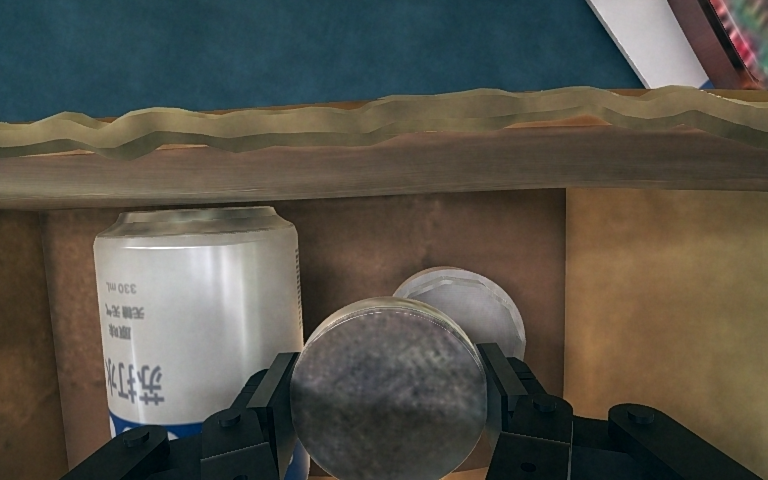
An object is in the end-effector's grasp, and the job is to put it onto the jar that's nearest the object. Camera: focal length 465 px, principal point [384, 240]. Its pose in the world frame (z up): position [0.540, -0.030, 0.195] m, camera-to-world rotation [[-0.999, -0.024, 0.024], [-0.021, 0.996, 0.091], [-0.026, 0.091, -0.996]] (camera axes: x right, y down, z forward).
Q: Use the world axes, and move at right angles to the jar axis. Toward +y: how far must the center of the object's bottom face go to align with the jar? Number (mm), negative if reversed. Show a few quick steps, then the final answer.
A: Move to the right ≈ 22.6 mm, along [-0.98, -0.18, 0.00]
Move away from the viewer ≈ -0.1 mm, along [-0.18, 0.98, 0.00]
y: 22.6 × -0.18 + -0.1 × 0.98 = -4.2 mm
=> -4.2

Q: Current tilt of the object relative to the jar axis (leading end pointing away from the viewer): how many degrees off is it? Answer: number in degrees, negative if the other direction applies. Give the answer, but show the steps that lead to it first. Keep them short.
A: Leading end at [388, 384]
10 mm back along its center line: [388, 401]
If it were straight, that would be at [388, 398]
The difference has a component of 2.3 px away from the viewer
At about 3.42 px/mm, that's 2.3 / 3.42 = 0.7 mm
Its tail end leans asin(0.7 / 10) = 4° that way, so its leading end points toward the viewer
=> -4

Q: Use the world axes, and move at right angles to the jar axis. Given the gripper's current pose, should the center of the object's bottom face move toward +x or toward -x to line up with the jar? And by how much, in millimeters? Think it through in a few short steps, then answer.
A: Move to the right ≈ 22.6 mm, along [-0.98, -0.18, 0.00]
Move away from the viewer ≈ -0.1 mm, along [-0.18, 0.98, 0.00]
x: 22.6 × -0.98 + -0.1 × -0.18 = -22.1 mm
=> -x, 22.1 mm

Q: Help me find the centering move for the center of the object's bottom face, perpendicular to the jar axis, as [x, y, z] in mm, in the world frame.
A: [-22.2, -4.2, 0.0]

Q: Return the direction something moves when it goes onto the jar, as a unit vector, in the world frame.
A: [0.00, 0.00, -1.00]

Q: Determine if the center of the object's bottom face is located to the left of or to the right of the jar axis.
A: Left
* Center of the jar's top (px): [453, 350]
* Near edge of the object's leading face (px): [373, 296]
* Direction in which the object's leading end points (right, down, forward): [0.01, -0.16, 0.99]
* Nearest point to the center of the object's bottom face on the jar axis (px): [462, 373]
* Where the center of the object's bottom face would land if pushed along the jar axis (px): [389, 360]
